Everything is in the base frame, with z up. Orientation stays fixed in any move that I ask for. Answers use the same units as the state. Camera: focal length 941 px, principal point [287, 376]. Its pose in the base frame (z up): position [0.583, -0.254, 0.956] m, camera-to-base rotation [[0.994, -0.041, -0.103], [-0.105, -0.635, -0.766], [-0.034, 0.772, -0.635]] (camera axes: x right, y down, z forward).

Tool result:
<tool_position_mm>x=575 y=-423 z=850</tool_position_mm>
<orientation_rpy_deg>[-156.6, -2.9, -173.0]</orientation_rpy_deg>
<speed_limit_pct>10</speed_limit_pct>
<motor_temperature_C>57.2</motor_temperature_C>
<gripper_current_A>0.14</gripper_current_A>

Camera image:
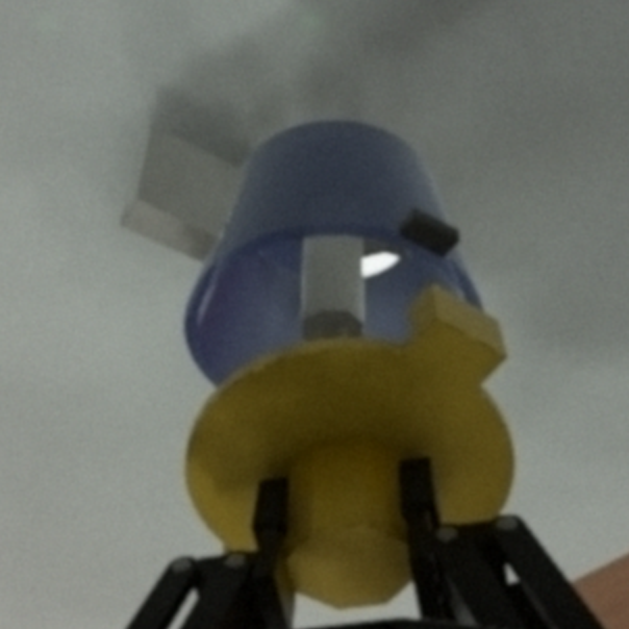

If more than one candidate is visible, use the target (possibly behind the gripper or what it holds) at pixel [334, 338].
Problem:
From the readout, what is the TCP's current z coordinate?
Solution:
850 mm
